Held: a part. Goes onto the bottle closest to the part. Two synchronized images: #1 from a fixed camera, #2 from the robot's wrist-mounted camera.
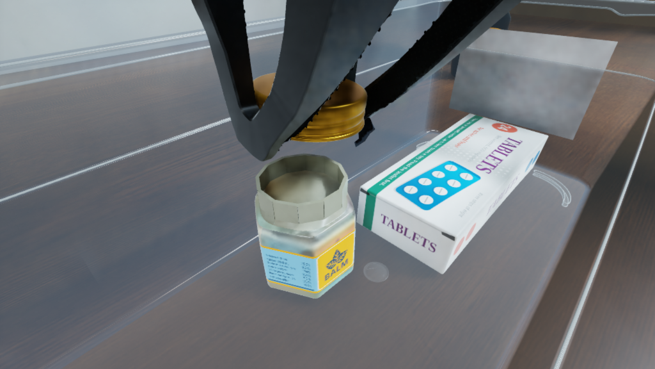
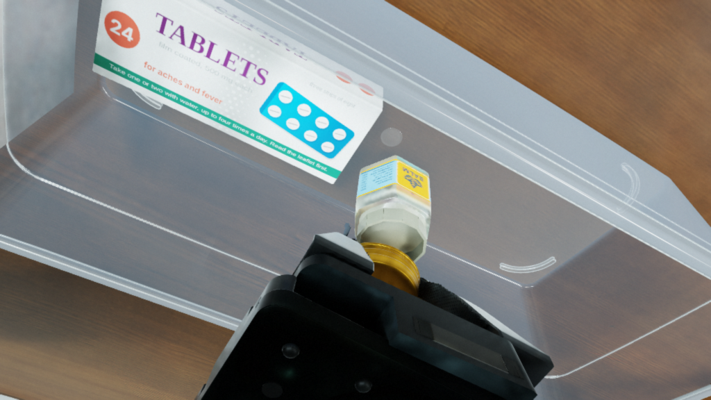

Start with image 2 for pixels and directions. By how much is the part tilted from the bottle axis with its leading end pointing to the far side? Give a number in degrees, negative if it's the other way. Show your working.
Leading end at [374, 275]
10 mm back along its center line: [372, 292]
If it were straight, that would be at [373, 293]
The difference has a component of 1.2 px to the near side
At about 1.41 px/mm, that's 1.2 / 1.41 = 0.9 mm
Its rear end leans asin(0.9 / 10) = 5° that way, so its leading end points to the far side
Answer: 5
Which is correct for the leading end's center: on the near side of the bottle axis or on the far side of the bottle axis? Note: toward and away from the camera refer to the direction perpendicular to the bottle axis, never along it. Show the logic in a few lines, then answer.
Image 2: leading end at [374, 275], bottle at [391, 244]
Image 1: leading end at [307, 117], bottle at [301, 176]
Let g be the gap along the axis, d the offset away from image 2's camera, and s the offset to the right in image 2
s ≈ -7.0 mm
In image 2 it looks 14.4 mm out along the axis: 0.72 g + 0.69 d + 0.02 s = 14.4
In image 1 it looks 3.8 mm across the axis (right is positive): -0.93 d - 0.37 s = 3.8
Solving: g = 21.4 mm, d = -1.3 mm
Answer: Near side
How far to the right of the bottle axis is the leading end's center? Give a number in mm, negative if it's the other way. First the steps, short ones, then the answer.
Leading end at [374, 275], bottle at [391, 244]
Gap along the axis ≈ 21.3 mm
Pushed straight on, it lands at [377, 242]
Its miss has a component of 14.1 px left
Scale that way ≈ 2.02 px/mm
Offset = 14.1 / 2.02 = 7.0 mm
Answer: -7.0
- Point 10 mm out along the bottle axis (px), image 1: [299, 153]
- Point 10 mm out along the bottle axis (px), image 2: [390, 260]
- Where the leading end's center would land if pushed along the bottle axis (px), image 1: [310, 167]
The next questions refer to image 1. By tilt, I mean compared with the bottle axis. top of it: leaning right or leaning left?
right
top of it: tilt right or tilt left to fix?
left
